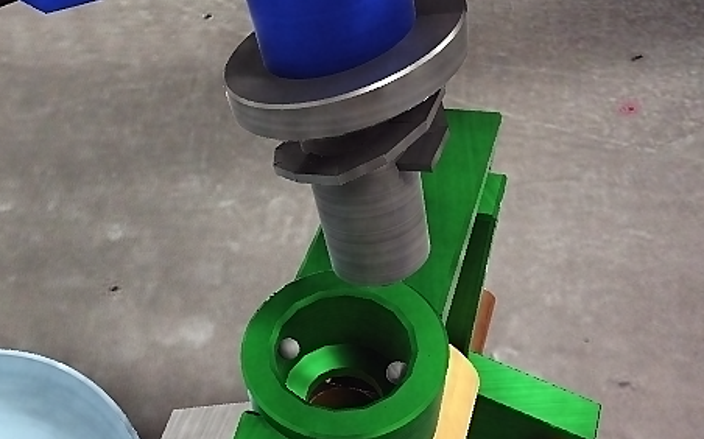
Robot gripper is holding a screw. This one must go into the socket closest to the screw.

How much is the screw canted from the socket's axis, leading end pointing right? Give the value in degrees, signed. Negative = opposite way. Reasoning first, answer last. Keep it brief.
Leading end at (381, 262)
30 mm back along its center line: (337, 40)
If it were straight, that would be at (385, 65)
The difference has a component of 47.6 px left
At about 10.8 px/mm, that's 47.6 / 10.8 = 4.4 mm
Its back end leans asin(4.4 / 30) = 8° that way, so its leading end points right
=> 8

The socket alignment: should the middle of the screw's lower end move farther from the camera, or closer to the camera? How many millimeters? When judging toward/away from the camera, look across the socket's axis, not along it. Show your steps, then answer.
Leading end at (381, 262), socket at (341, 347)
Gap along the axis ≈ 17.0 mm
Pushed straight in, it lands at (380, 334)
Its miss has a component of 12.2 px farther from the camera
Scale that way ≈ 5.73 px/mm
Offset = 12.2 / 5.73 = 2.1 mm
=> Closer, 2.1 mm

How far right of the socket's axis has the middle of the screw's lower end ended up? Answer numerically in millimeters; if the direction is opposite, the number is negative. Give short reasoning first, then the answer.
Leading end at (381, 262), socket at (341, 347)
Gap along the axis ≈ 17.0 mm
Pushed straight in, it lands at (380, 334)
Its miss has a component of 39.1 px right
Scale that way ≈ 7.06 px/mm
Offset = 39.1 / 7.06 = 5.5 mm
=> 5.5

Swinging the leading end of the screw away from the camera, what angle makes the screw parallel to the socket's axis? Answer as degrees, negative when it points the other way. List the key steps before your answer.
Leading end at (381, 262)
30 mm back along its center line: (337, 40)
If it were straight, that would be at (385, 65)
The difference has a component of 39.8 px farther from the camera
At about 6.75 px/mm, that's 39.8 / 6.75 = 5.9 mm
Its back end leans asin(5.9 / 30) = 11° that way, so its leading end points closer to the camera
=> 11
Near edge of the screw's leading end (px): (381, 295)
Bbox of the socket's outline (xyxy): [272, 291, 413, 407]
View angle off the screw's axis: 49°
